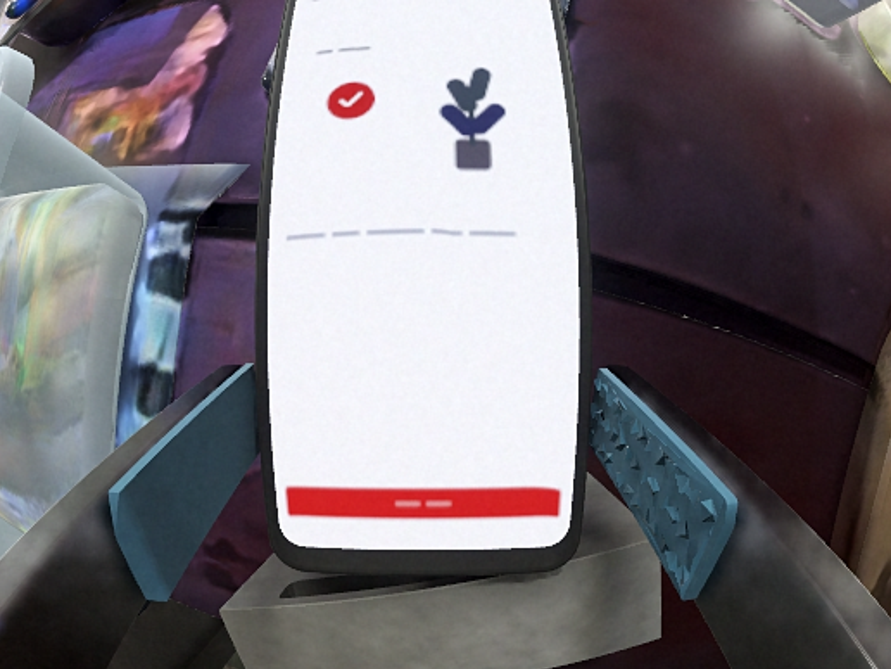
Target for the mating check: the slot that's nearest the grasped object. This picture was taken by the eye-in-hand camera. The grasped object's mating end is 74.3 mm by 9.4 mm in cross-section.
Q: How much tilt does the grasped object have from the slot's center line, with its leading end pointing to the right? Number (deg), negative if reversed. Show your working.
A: Leading end at (424, 570)
50 mm back along its center line: (422, 358)
If it were straight, that would be at (374, 364)
The difference has a component of 47.6 px to the right
At about 4.57 px/mm, that's 47.6 / 4.57 = 10.4 mm
Its tail end leans asin(10.4 / 50) = 12° that way, so its leading end points to the left
Final answer: -12
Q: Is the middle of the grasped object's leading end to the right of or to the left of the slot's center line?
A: right
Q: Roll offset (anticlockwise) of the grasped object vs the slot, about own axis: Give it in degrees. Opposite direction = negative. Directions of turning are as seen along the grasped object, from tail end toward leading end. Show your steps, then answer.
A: Across its leading end, its midline runs from (291, 565) to (558, 565)
Matched to the slot, that would run from (293, 561) to (560, 569)
So it's rolled about 4° anticlockwise
Final answer: 4
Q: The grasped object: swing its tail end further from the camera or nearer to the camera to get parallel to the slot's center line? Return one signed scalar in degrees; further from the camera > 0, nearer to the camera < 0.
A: 4
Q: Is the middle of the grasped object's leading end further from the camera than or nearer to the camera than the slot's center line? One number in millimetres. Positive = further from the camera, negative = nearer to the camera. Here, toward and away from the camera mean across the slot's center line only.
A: -13.6
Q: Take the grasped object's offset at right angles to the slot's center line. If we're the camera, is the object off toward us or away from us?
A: toward us
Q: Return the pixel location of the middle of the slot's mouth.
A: (407, 574)
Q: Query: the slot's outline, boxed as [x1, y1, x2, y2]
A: [276, 540, 548, 598]
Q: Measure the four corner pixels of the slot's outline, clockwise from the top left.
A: (290, 581), (541, 540), (548, 557), (276, 598)
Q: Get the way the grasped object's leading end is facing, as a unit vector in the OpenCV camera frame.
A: [0.00, 0.99, 0.14]
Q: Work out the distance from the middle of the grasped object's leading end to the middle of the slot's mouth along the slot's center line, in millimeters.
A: 6.6
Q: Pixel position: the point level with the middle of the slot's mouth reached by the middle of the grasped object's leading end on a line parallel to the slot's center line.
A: (430, 593)
